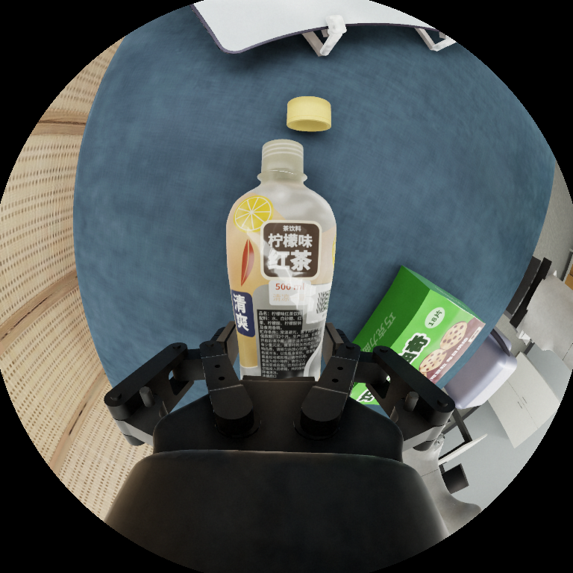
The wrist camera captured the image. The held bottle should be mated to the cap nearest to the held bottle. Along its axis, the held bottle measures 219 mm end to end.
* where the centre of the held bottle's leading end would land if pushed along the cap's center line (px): x=283, y=119
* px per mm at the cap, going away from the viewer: 0.4
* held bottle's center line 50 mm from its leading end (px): x=281, y=223
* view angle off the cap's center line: 72 deg
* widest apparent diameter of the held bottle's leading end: 41 px
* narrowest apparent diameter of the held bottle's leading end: 17 px
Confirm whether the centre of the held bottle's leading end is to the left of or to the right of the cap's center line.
left
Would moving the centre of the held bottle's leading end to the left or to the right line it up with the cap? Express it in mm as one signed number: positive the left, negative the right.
-17
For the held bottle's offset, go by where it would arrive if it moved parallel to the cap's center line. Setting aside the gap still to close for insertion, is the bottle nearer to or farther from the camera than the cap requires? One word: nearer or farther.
nearer
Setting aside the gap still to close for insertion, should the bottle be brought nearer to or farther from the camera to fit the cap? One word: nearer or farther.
farther
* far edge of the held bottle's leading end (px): x=283, y=156
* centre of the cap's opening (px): x=308, y=126
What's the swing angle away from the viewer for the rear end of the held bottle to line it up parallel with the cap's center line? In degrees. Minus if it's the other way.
16
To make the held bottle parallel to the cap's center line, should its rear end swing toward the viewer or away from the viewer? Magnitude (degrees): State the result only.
away, 16 deg
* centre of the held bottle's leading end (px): x=282, y=148
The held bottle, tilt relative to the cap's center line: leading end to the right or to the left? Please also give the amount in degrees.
left, 1 deg
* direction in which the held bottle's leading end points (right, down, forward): [0.01, -0.98, -0.20]
